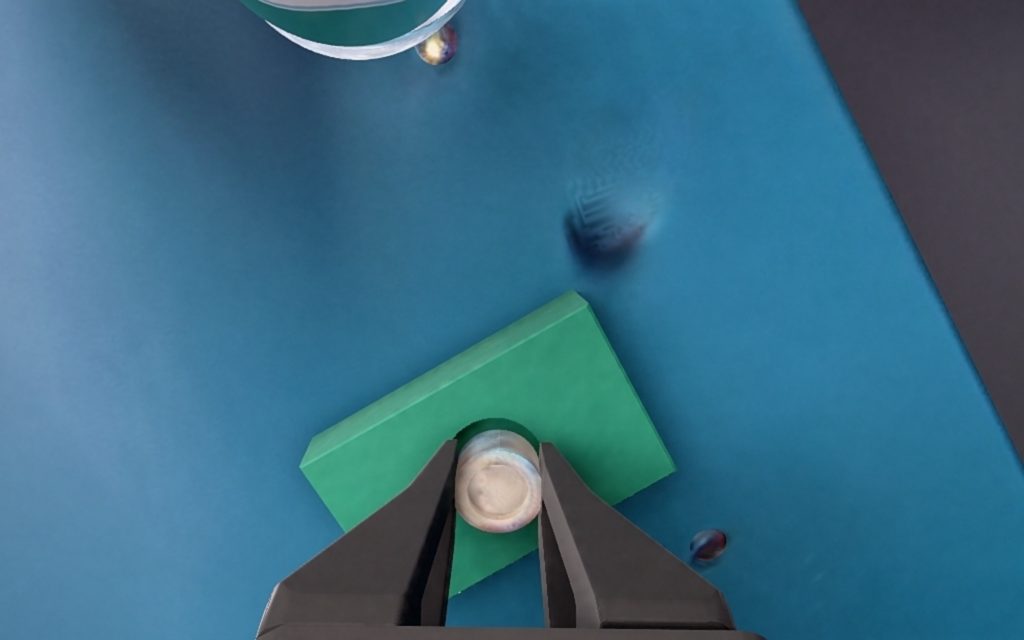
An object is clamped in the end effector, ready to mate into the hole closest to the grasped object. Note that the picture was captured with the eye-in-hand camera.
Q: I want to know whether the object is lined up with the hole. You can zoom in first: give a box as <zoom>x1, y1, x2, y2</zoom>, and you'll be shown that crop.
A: <zoom>370, 350, 570, 550</zoom>
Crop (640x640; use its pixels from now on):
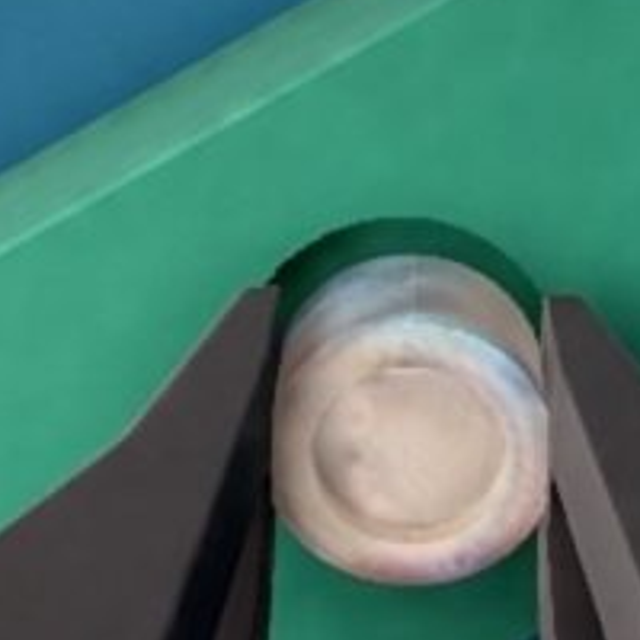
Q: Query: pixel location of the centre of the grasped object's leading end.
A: (410, 380)
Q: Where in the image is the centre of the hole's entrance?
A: (399, 373)
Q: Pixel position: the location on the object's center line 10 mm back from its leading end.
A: (411, 436)
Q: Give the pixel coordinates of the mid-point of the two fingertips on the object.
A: (410, 353)
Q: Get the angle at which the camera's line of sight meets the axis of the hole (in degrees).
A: 25.0
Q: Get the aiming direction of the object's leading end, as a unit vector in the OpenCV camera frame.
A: [-0.03, -0.21, 0.98]
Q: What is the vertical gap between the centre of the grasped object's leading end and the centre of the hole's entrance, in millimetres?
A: 3.1
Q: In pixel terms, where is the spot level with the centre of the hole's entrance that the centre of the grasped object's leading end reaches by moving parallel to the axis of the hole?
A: (407, 364)
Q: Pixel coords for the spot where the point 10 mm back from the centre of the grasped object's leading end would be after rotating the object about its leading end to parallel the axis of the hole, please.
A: (422, 436)
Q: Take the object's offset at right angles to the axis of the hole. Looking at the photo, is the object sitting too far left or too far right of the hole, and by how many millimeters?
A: Too far right, 0.7 mm
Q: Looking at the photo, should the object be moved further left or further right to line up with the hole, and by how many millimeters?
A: Further left, 0.7 mm
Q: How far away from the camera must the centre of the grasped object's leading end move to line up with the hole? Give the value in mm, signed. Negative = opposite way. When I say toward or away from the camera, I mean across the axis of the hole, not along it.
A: 0.6
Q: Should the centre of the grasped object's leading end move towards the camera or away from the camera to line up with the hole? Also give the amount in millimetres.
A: 0.6 mm away
